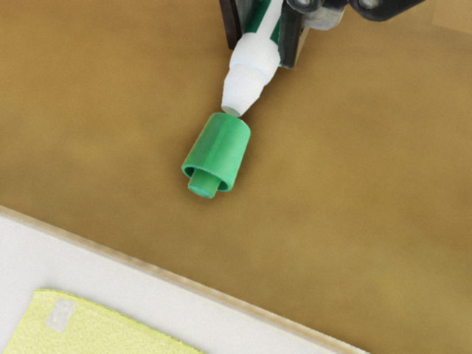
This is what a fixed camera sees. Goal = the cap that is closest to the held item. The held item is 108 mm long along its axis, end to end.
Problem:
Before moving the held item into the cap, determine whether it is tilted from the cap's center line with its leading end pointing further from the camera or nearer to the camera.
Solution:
Further
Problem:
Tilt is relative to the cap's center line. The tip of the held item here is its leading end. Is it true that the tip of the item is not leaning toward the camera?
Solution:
Yes
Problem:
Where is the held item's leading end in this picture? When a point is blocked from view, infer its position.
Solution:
(231, 111)
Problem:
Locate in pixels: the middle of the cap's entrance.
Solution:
(230, 125)
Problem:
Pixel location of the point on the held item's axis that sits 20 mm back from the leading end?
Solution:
(252, 66)
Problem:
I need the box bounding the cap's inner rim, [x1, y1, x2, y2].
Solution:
[212, 113, 248, 136]
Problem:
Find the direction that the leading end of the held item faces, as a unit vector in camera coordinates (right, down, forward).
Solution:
[-0.40, 0.90, -0.18]
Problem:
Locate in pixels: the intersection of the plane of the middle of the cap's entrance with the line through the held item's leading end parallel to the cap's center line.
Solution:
(225, 122)
